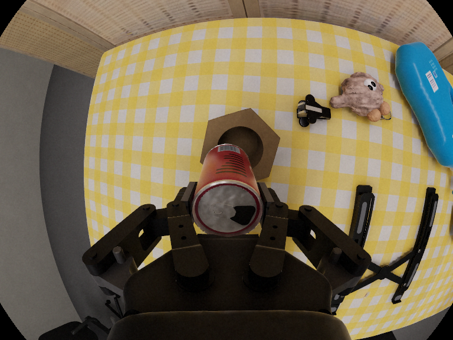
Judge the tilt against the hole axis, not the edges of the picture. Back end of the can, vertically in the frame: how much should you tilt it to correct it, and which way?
6.6°, up
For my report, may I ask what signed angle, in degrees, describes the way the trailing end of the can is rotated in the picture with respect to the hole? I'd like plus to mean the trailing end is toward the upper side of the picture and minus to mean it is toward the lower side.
-6.6°
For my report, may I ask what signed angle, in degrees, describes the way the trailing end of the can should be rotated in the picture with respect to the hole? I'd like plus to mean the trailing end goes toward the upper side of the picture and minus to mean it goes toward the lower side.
+6.6°
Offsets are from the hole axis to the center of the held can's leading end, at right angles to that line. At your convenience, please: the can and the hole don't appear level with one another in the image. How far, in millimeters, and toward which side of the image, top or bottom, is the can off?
Toward the bottom, 16.2 mm
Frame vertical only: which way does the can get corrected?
Toward the top
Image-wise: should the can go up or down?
Up
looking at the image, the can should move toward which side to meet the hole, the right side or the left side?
the right side
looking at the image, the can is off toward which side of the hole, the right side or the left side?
the left side
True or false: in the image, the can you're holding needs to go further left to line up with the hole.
False
